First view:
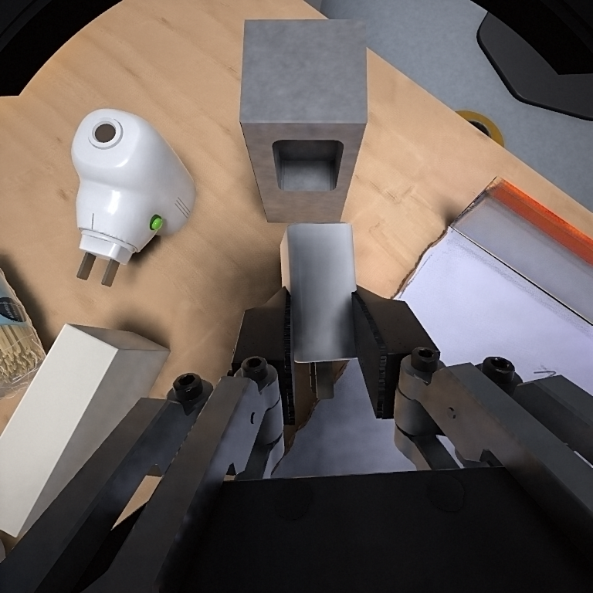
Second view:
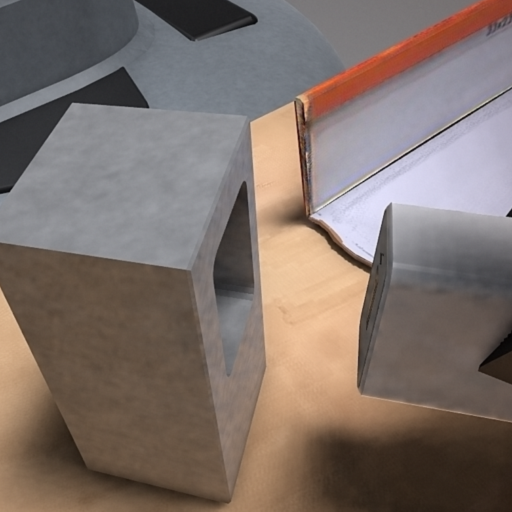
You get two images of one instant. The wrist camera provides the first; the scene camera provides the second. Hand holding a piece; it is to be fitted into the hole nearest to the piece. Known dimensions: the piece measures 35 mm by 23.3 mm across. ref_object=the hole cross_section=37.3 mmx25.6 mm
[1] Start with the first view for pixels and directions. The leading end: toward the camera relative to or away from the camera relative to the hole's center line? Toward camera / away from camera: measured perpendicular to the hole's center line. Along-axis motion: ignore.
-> Away
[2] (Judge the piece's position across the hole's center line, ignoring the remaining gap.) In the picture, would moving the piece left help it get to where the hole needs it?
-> Yes
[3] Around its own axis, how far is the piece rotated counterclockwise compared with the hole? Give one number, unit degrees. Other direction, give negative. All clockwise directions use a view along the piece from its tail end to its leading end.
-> -8
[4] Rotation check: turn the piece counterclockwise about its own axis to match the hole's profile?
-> Yes
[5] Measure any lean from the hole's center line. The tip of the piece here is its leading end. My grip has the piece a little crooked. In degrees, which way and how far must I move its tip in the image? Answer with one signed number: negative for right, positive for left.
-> -4°
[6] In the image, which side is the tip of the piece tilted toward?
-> Left
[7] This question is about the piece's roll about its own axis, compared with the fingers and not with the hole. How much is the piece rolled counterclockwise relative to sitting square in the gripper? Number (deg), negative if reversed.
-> -8
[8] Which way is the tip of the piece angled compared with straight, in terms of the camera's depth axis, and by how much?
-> Toward the camera, 5°
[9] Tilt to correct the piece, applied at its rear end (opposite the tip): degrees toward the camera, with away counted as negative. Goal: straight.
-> 5°
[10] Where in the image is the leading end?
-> [312, 234]
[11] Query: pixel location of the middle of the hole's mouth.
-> [307, 168]
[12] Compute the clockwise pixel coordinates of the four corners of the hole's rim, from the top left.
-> [270, 139], [345, 140], [335, 191], [278, 190]
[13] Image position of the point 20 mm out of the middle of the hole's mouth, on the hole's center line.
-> [306, 216]
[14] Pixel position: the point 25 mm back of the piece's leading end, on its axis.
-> [316, 298]
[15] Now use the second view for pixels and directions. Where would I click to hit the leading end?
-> [370, 299]
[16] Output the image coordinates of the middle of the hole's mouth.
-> [236, 282]
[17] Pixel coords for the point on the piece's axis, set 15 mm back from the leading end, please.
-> [449, 311]
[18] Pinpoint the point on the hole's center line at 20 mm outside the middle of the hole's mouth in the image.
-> [335, 296]
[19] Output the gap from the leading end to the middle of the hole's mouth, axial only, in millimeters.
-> 26.6
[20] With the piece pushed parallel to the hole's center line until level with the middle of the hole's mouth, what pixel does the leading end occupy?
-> [240, 280]
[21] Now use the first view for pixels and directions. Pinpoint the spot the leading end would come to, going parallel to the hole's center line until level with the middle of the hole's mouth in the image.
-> [313, 171]
